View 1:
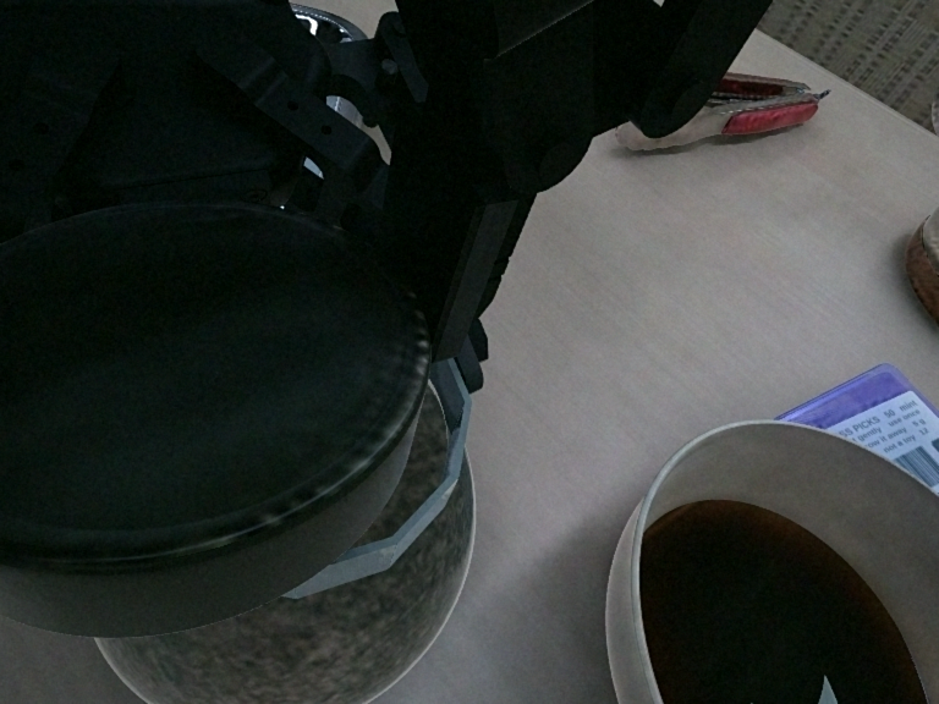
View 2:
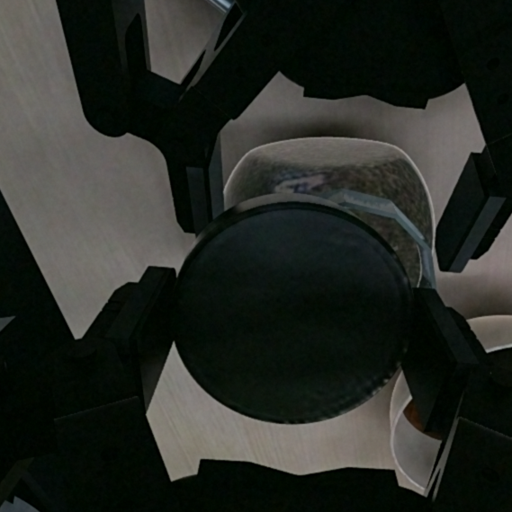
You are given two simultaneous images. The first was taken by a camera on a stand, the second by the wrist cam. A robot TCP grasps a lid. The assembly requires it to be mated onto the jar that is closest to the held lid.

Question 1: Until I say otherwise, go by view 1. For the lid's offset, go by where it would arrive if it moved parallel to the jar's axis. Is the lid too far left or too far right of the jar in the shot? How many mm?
Left, 17.0 mm

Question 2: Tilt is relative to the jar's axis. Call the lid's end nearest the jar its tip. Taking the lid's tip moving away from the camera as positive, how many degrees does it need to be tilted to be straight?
9°

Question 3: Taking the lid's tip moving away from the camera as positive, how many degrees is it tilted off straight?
-9°

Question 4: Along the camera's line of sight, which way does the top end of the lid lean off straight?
Away from the camera

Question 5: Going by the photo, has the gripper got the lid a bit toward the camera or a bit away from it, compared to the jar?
A bit toward the camera, 3.9 mm.

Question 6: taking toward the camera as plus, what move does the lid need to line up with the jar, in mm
-3.9 mm
